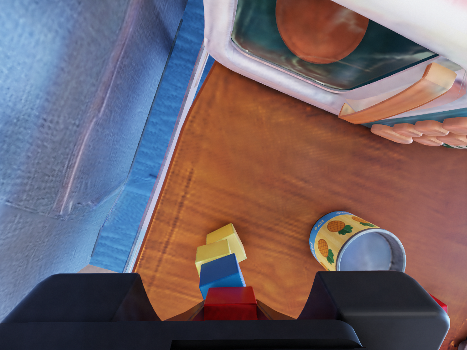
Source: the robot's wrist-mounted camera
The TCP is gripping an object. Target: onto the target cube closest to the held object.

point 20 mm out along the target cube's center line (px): (227,319)
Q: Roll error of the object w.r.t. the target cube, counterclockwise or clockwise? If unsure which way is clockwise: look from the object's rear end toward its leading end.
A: clockwise
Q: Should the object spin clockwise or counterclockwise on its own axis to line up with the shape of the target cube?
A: counterclockwise
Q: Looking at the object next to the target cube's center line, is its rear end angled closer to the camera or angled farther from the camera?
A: closer
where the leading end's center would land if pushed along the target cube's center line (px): (229,302)
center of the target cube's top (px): (225,298)
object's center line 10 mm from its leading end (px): (230,317)
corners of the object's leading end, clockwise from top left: (208,286), (253,285), (254,333), (208,334)
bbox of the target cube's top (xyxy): [198, 272, 251, 323]
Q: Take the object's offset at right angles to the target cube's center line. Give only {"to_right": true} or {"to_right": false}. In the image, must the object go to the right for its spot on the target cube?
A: {"to_right": false}
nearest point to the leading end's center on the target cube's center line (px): (226,305)
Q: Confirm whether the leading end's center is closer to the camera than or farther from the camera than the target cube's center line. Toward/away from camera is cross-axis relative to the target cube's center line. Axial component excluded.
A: farther
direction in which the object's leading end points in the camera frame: [-0.01, 0.14, 0.99]
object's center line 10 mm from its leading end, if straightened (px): (232,321)
